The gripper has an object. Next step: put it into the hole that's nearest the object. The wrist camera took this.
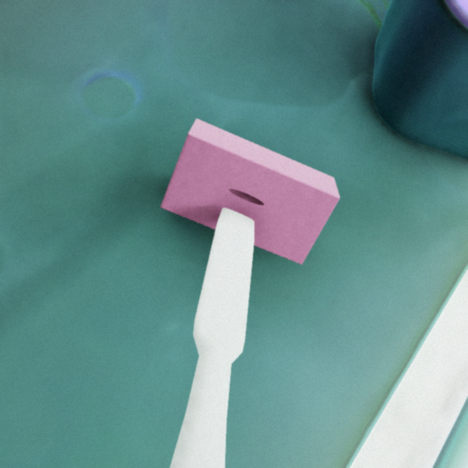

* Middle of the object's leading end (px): x=238, y=213
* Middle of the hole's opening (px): x=246, y=197
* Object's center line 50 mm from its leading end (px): x=230, y=266
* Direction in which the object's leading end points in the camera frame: [0.07, -0.44, 0.89]
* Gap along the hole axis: 6.6 mm
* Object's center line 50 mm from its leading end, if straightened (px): x=229, y=268
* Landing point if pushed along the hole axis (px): x=239, y=207
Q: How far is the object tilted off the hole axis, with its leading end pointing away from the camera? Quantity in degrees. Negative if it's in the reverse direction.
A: 1
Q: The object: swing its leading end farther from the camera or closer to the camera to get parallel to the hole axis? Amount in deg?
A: Closer, 1°
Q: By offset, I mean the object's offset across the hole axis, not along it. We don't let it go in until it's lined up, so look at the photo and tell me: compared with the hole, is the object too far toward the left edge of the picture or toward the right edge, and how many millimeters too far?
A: Toward the left edge, 2.7 mm
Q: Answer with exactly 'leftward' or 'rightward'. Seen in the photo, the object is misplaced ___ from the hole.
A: leftward
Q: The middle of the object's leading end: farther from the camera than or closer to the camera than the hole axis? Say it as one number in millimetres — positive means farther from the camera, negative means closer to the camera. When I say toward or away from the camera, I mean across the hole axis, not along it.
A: 6.2
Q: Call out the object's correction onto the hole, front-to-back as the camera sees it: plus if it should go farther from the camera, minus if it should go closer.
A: -6.2 mm
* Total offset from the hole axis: 6.7 mm
